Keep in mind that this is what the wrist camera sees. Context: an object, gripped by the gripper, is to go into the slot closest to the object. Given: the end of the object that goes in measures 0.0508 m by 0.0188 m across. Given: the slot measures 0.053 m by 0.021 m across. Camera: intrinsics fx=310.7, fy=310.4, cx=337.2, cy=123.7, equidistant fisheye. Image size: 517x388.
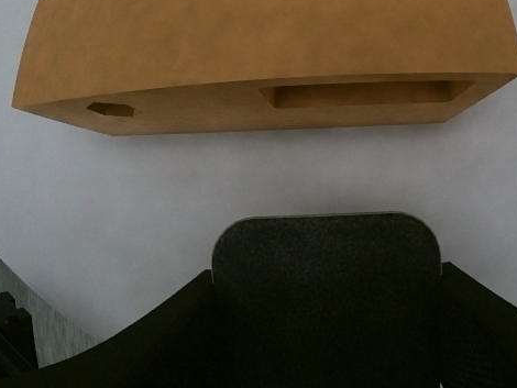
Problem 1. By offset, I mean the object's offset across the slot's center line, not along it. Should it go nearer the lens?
No
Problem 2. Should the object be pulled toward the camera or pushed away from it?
pushed
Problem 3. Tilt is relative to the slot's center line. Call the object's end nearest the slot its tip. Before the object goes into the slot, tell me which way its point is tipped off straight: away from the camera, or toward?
Away
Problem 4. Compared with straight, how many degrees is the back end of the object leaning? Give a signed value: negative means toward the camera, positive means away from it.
-4°
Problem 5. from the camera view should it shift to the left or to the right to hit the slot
to the right
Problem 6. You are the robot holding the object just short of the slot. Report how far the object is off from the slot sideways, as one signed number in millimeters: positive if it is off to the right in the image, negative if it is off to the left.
-12.1 mm
